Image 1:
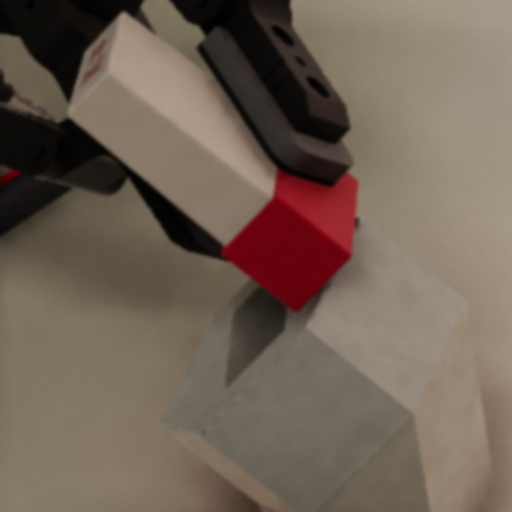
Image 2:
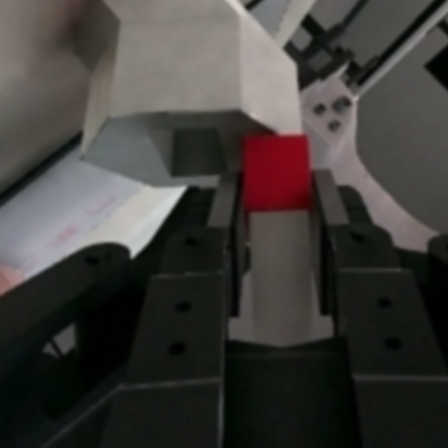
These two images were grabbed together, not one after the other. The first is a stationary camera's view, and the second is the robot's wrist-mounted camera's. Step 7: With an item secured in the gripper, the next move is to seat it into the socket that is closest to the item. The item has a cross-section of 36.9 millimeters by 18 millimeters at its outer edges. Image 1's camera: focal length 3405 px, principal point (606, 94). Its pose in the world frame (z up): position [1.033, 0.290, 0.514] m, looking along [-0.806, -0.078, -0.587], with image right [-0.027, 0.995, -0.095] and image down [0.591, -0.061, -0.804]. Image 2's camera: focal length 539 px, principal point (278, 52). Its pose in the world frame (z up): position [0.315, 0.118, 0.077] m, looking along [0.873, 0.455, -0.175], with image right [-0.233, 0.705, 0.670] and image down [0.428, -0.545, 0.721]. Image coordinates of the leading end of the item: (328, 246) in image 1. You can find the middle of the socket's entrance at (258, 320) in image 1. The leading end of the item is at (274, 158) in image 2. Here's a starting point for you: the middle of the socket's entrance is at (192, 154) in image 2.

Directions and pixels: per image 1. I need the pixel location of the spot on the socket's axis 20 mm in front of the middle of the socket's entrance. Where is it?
(187, 264)
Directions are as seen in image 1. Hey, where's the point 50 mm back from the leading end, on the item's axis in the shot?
(146, 102)
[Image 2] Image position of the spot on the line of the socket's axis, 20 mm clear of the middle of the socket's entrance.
(190, 222)
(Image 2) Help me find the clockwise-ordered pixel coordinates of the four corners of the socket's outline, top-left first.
(146, 130), (217, 126), (229, 174), (171, 177)
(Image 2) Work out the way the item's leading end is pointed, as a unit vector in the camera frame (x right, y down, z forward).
[-0.04, -0.85, 0.53]
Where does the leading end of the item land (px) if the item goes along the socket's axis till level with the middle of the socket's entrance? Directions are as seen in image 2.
(273, 154)
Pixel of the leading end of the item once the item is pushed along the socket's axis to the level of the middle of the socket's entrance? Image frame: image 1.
(333, 250)
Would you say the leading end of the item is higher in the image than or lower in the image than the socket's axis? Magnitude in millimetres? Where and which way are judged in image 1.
higher, 21.7 mm
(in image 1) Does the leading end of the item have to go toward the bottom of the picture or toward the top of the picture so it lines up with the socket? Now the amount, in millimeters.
down, 21.7 mm
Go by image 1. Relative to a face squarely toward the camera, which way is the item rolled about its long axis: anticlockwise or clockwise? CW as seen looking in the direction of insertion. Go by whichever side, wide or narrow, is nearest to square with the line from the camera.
clockwise
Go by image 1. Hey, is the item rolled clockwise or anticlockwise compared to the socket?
clockwise
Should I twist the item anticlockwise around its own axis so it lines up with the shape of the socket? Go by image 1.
yes
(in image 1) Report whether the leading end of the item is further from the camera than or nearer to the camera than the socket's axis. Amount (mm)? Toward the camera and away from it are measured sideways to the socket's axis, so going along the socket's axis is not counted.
nearer, 11.8 mm
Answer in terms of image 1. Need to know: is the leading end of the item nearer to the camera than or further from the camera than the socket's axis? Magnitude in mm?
nearer, 11.8 mm
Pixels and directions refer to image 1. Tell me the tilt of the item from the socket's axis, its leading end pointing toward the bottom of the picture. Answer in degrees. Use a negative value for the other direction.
-1
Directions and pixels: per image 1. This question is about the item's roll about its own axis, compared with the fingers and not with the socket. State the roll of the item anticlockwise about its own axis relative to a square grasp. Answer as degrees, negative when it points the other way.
-1
